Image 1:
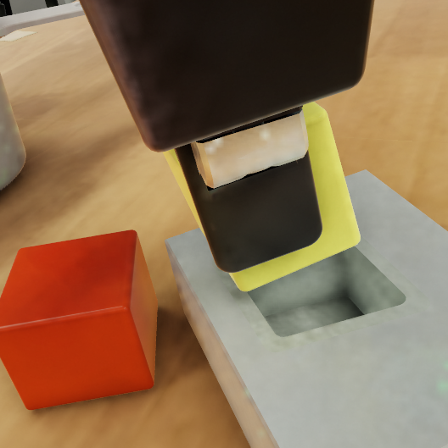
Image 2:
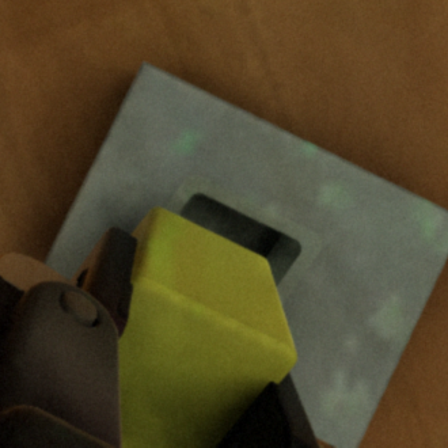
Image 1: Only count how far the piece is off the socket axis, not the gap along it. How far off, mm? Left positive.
7.1 mm

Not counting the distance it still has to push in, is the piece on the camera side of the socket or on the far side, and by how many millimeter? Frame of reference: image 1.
On the far side, 6.4 mm.

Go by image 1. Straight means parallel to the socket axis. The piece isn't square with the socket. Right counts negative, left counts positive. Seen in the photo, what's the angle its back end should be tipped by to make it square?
-9.4°

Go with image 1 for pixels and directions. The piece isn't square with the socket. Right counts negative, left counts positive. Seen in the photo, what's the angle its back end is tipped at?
9.4°

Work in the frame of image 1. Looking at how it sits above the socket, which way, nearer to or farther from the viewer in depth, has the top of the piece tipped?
Toward the viewer

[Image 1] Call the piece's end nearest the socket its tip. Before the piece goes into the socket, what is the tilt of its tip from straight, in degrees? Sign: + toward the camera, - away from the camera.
-5.9°

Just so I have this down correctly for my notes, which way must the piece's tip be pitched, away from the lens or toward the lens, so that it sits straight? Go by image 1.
Toward
